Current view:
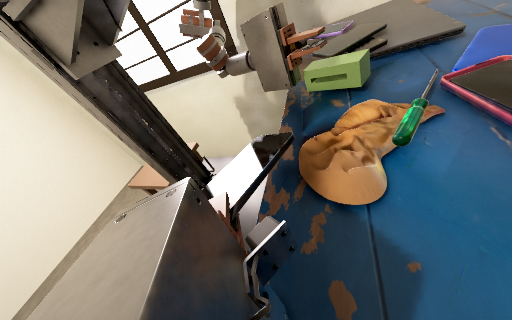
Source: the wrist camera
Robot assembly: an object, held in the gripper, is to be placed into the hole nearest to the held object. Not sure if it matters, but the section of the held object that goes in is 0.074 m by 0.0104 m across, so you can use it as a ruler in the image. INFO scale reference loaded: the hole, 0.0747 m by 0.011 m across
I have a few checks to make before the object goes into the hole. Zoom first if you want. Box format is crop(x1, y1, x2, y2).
crop(180, 40, 370, 230)
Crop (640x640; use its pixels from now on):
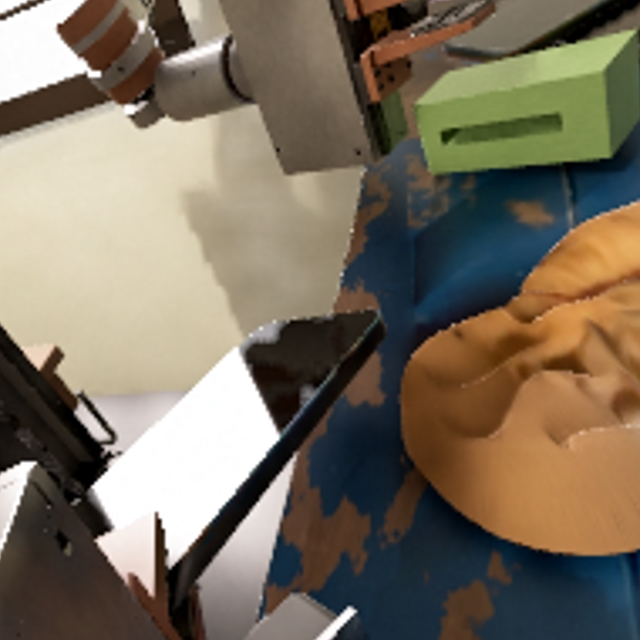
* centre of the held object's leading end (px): (323, 324)
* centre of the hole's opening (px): (497, 130)
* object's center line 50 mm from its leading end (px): (269, 383)
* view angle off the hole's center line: 36.4°
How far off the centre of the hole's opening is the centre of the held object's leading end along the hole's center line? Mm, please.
Unclear at this size: roughly 151 to 193 mm. A closer look would help.
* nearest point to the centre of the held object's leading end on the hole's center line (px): (323, 324)
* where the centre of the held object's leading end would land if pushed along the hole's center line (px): (497, 131)
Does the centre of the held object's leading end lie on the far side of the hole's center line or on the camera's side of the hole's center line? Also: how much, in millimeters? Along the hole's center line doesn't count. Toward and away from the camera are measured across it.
far side, 0.1 mm
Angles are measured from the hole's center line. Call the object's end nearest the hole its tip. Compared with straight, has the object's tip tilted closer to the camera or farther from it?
Farther from the camera.
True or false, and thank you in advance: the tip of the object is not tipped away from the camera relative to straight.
False
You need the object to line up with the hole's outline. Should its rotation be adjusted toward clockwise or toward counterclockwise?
It should be adjusted toward clockwise.
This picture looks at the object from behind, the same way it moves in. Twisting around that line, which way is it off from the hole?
Counterclockwise.
